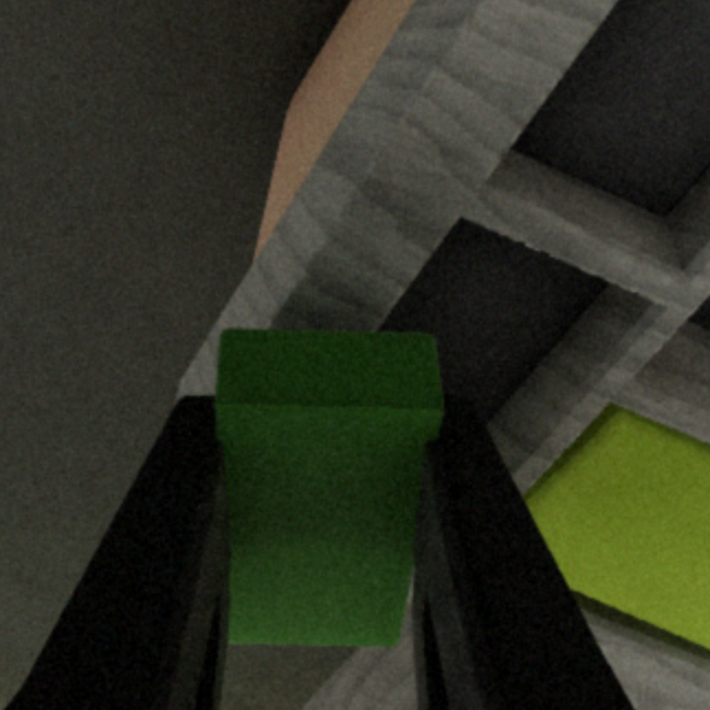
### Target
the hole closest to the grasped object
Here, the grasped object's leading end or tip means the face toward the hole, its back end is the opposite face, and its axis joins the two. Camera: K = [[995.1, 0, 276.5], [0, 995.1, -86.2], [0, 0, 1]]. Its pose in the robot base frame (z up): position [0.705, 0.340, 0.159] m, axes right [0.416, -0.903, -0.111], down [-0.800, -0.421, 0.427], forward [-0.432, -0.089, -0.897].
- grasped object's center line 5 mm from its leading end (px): (318, 514)
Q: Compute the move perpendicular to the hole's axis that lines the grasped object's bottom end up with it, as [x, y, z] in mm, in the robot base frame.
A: [5.5, -11.7, 0.0]
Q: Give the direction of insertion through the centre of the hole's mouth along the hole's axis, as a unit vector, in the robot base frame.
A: [0.00, 0.00, -1.00]
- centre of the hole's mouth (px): (444, 405)
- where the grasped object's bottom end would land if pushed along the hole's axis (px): (322, 395)
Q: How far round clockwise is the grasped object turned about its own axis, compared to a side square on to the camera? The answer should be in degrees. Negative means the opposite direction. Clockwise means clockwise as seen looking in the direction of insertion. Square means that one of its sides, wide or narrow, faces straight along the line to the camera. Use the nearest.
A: 3
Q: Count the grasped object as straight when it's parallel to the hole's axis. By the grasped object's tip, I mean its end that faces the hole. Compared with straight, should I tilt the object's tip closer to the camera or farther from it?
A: Farther from the camera.
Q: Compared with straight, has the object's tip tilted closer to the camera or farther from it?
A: Closer to the camera.
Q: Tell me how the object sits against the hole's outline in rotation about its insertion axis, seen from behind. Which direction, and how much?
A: Counterclockwise, 23 degrees
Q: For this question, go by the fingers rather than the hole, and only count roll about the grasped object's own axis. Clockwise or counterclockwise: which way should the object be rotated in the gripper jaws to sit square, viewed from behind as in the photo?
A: Counterclockwise
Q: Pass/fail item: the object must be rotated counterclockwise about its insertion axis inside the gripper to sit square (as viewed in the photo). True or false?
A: True
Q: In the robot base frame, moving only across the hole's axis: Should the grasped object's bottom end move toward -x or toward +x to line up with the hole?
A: +x
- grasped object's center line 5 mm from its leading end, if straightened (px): (312, 510)
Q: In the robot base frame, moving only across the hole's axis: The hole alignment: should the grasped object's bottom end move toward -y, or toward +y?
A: -y
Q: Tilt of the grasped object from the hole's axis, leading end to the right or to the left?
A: left
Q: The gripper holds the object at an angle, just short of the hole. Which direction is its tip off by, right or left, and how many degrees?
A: Left, 5 degrees
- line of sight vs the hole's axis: 51°
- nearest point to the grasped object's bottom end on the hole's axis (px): (447, 474)
